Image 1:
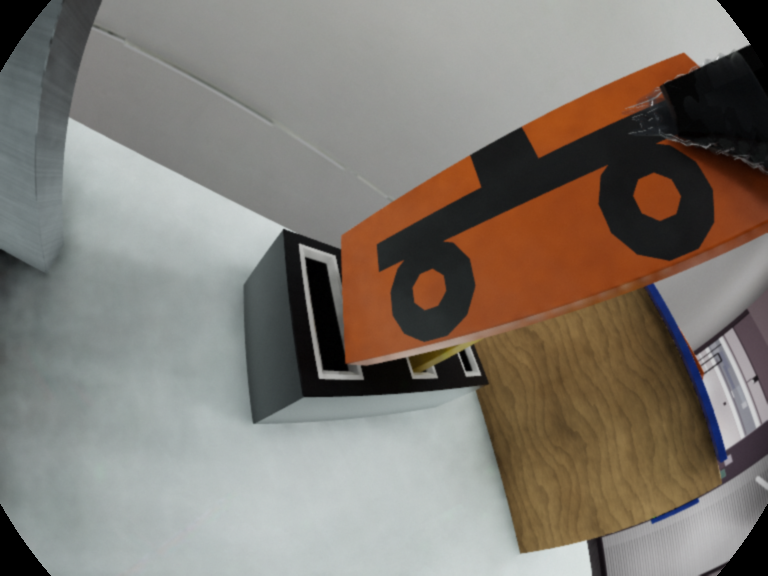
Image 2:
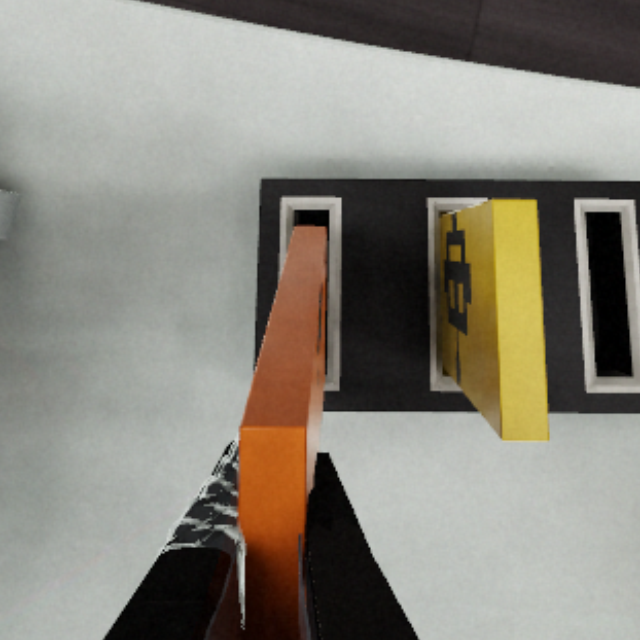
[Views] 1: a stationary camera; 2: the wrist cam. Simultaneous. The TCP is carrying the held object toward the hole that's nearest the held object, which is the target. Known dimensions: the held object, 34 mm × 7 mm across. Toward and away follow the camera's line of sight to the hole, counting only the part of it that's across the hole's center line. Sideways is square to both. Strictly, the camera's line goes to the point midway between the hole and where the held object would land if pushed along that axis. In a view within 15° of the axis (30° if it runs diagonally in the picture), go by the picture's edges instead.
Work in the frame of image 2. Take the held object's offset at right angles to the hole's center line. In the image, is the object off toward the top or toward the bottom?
Bottom
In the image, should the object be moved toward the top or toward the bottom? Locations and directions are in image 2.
Top
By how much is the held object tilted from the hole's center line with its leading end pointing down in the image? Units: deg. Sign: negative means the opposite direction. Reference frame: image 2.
-14
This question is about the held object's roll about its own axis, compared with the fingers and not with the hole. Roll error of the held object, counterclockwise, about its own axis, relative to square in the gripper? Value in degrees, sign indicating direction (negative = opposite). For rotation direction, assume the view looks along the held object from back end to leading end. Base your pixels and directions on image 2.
-1
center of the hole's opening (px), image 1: x=327, y=307
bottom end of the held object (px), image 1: x=352, y=297
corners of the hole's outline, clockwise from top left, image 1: x=304, y=249, x=332, y=258, x=357, y=373, x=323, y=371
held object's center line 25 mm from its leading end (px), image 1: x=434, y=260
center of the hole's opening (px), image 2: x=309, y=290
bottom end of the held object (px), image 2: x=309, y=305
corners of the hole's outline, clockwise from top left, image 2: x=288, y=204, x=334, y=205, x=331, y=381, x=283, y=380
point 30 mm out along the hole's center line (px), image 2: x=302, y=298
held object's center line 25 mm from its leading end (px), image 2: x=303, y=349
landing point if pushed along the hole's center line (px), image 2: x=310, y=302
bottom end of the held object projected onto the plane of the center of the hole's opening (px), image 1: x=330, y=315
